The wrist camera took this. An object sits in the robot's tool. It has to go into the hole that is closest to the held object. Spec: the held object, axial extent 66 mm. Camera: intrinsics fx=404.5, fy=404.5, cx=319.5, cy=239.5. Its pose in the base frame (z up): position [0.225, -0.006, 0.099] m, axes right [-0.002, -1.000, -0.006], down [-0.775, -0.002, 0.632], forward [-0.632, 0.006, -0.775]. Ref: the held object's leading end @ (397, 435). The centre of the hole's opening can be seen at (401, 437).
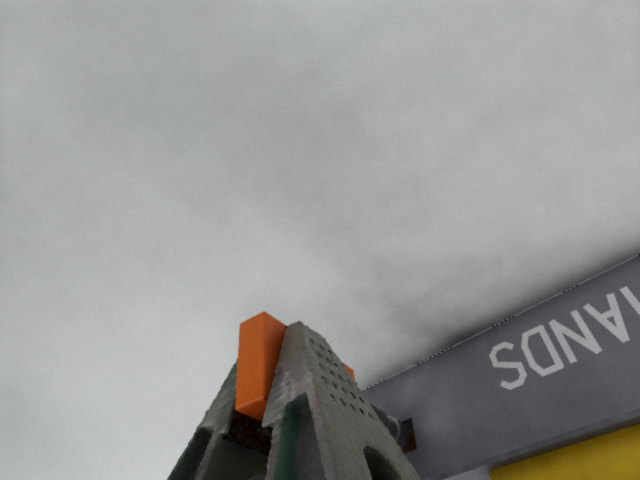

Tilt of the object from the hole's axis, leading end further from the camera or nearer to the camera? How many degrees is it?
further, 13°

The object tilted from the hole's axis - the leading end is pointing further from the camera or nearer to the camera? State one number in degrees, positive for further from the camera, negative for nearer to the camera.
+13

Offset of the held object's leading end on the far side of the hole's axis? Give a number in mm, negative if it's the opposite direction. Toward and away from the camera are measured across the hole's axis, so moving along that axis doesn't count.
-0.4

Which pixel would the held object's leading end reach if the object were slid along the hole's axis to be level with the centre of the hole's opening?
(402, 438)

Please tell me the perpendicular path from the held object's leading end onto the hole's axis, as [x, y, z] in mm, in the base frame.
[-0.2, 0.2, -0.3]

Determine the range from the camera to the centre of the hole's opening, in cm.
14.0 cm

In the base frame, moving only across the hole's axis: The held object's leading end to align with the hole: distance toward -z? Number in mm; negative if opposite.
+0.3

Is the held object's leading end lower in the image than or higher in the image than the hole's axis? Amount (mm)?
lower, 0.1 mm

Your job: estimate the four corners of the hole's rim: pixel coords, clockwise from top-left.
(387, 427), (411, 417), (417, 448), (391, 458)

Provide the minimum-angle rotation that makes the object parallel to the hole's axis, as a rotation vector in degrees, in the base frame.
[-6, 6, 10]

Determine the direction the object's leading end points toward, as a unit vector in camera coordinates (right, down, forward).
[0.57, 0.54, 0.62]

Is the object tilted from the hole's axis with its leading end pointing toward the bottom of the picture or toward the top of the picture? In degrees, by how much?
up, 1°
